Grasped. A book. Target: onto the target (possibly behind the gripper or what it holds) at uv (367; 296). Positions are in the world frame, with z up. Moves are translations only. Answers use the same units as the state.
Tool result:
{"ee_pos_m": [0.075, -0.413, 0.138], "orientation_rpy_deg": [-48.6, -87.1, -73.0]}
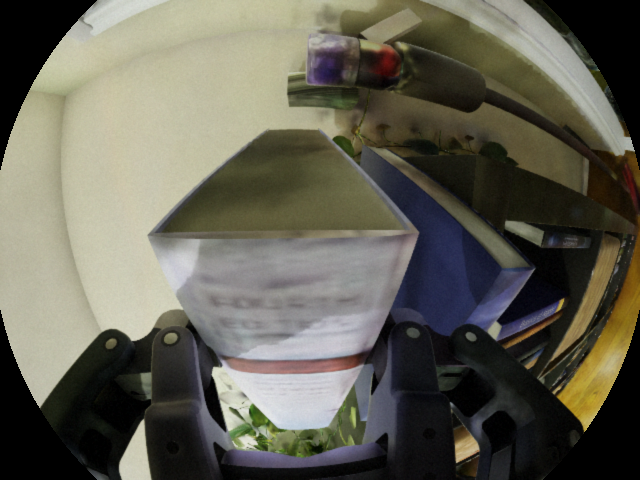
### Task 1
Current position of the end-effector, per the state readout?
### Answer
[0.075, -0.413, 0.138]
